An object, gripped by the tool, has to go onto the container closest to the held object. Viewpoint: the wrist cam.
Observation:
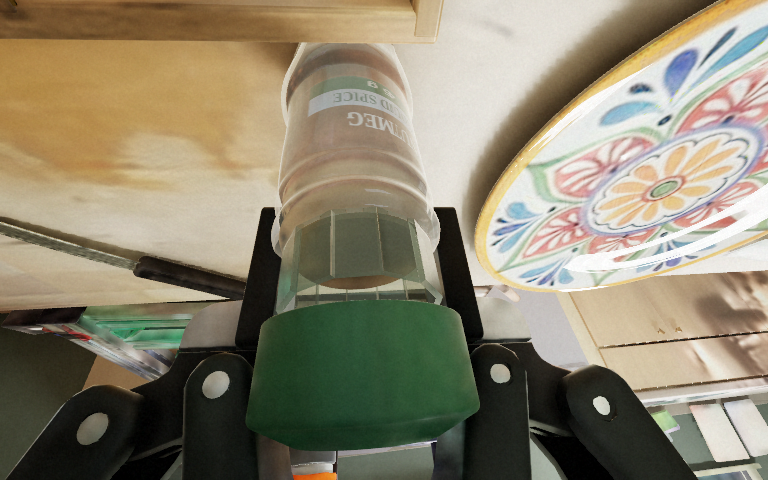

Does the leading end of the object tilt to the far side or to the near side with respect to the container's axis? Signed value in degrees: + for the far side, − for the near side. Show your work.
If it were straight, the object would be seen about 70° from end-on
It's seen about 78° from end-on
Its tail end leans 78 - 70 = 8° to the far side, so its leading end points to the near side
Answer: -8
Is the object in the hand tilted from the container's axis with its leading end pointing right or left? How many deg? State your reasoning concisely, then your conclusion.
Leading end at (363, 327)
10 mm back along its center line: (365, 380)
If it were straight, that would be at (366, 379)
The difference has a component of 1.3 px left
At about 5.28 px/mm, that's 1.3 / 5.28 = 0.2 mm
Its tail end leans asin(0.2 / 10) = 1° that way, so its leading end points right
Answer: right, 1°
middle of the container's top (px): (361, 312)
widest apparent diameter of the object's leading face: 200 px
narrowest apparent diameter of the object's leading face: 44 px
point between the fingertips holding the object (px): (361, 223)
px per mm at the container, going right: 4.7
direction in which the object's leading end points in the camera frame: [-0.06, -0.88, 0.46]
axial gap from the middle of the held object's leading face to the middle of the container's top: 3.3 mm
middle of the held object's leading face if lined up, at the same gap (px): (362, 327)
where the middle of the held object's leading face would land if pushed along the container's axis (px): (362, 312)
